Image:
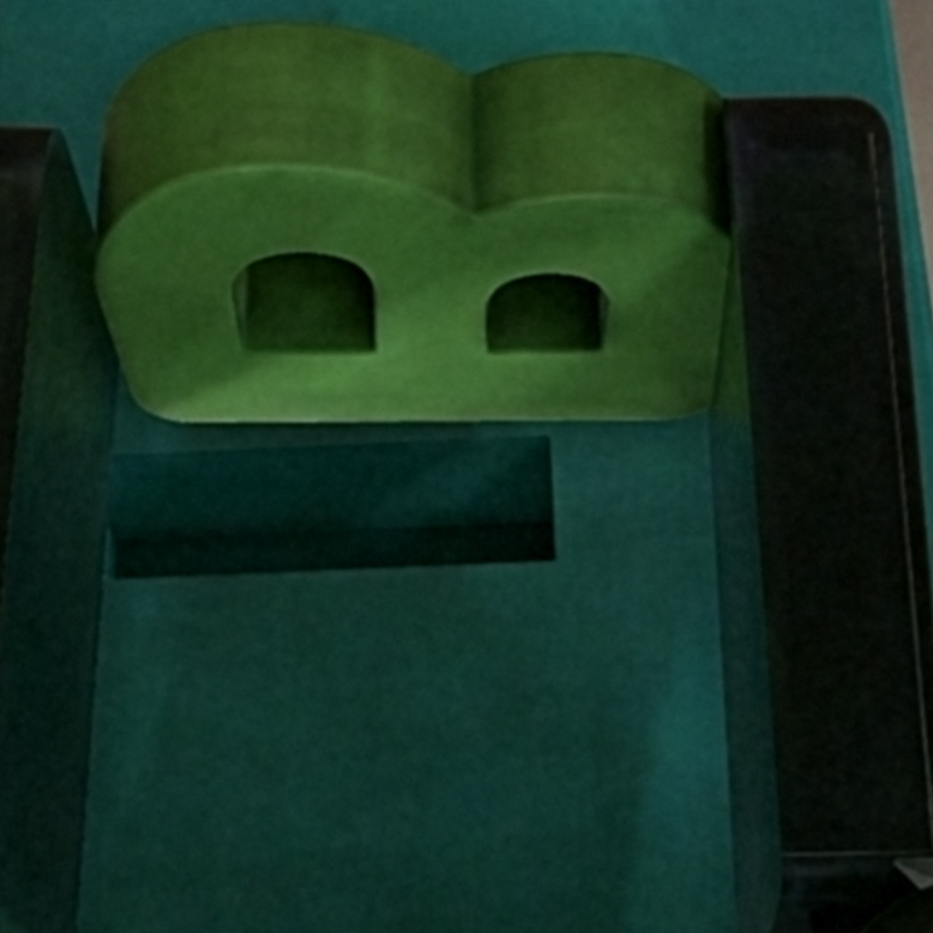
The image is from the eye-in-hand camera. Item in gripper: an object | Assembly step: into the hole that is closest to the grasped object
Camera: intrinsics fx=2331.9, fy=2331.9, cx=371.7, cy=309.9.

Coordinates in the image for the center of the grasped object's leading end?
(426, 355)

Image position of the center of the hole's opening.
(312, 507)

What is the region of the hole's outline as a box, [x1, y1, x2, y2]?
[70, 435, 557, 580]

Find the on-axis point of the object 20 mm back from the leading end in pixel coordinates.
(425, 151)

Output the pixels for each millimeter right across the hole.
15.0

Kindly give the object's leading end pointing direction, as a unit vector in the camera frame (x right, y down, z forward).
[0.02, 0.49, 0.87]

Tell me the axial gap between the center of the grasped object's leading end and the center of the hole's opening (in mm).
31 mm

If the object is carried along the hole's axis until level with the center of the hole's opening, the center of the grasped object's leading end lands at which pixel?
(454, 564)

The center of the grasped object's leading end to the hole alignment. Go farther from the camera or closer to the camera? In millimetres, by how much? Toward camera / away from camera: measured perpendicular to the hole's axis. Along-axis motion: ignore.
Farther, 6 mm

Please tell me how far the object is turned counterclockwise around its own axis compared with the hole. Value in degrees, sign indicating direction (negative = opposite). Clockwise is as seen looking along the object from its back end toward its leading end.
-1

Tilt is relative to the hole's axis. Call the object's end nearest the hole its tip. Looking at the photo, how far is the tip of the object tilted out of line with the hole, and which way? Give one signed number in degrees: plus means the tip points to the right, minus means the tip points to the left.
-4°

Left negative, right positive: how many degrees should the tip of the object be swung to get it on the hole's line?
4°
